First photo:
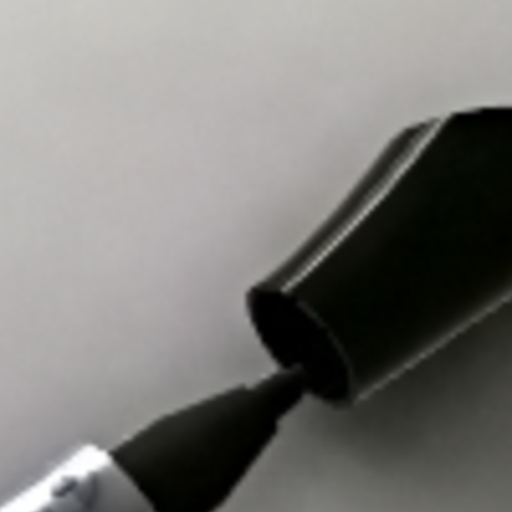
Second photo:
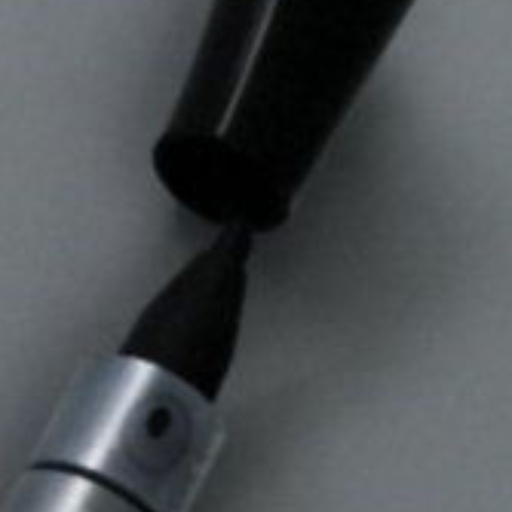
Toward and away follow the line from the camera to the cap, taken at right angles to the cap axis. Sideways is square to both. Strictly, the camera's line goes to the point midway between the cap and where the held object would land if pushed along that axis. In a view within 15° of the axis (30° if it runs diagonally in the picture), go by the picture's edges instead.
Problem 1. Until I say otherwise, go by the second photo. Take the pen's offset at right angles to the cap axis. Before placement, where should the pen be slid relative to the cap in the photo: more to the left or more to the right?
It should be slid more to the left.

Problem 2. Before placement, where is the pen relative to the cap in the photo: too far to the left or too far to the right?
It's too far to the right.

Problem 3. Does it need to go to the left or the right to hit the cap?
left
